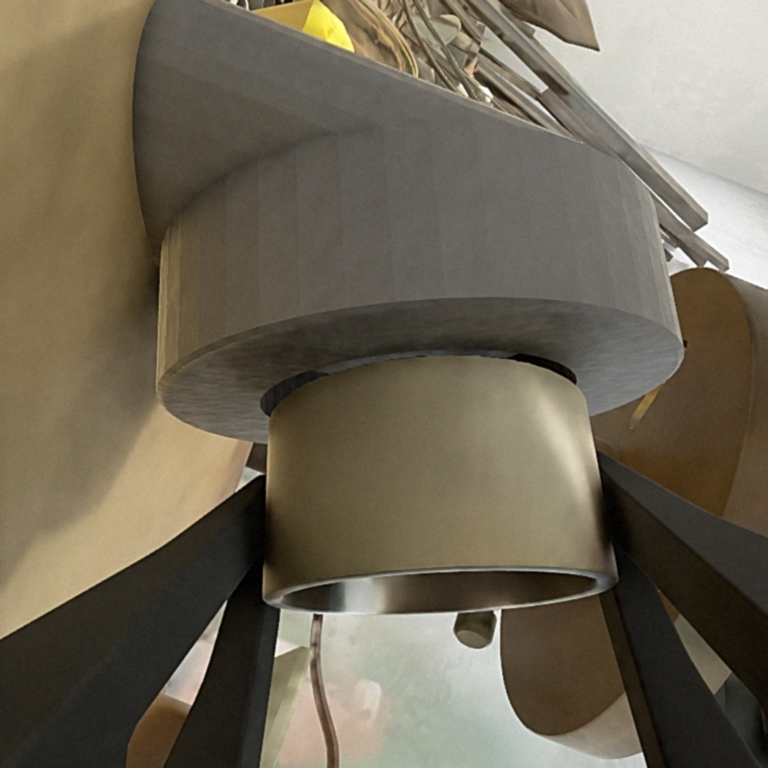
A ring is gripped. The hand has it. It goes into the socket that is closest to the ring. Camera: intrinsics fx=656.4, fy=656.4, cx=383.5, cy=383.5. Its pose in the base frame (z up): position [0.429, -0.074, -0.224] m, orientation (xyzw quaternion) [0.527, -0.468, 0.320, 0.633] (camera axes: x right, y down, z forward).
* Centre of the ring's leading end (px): (426, 425)
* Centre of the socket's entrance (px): (417, 401)
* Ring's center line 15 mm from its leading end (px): (432, 507)
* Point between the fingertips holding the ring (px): (428, 491)
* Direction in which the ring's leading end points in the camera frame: [-0.04, -0.91, 0.42]
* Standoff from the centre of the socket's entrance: 5.4 mm
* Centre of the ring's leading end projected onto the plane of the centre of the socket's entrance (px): (423, 396)
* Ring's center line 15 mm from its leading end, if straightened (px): (433, 509)
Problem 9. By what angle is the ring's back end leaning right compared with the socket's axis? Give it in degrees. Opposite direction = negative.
-1
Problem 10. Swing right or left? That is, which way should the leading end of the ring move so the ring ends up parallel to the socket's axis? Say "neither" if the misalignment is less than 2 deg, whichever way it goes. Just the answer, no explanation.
neither
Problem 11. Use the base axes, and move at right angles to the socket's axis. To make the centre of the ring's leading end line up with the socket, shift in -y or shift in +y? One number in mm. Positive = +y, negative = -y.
-3.0
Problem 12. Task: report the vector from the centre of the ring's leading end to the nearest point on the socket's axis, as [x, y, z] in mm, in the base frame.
[-2.2, -3.0, -0.5]
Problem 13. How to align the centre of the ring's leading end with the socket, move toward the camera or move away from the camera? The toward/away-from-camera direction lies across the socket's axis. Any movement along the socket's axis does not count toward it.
Away
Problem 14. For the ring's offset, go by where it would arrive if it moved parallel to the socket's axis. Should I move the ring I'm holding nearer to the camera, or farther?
I should move it farther.
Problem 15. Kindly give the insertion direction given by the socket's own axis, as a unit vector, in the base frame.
[0.77, -0.49, -0.41]
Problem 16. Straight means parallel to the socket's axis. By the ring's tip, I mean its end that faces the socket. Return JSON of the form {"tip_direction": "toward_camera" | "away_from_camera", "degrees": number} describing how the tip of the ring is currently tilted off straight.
{"tip_direction": "away_from_camera", "degrees": 9}
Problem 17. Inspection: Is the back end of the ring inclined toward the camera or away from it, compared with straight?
The back end is inclined 9° toward the camera.
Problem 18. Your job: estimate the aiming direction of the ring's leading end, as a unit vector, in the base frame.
[0.69, -0.62, -0.37]
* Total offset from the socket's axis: 3.8 mm
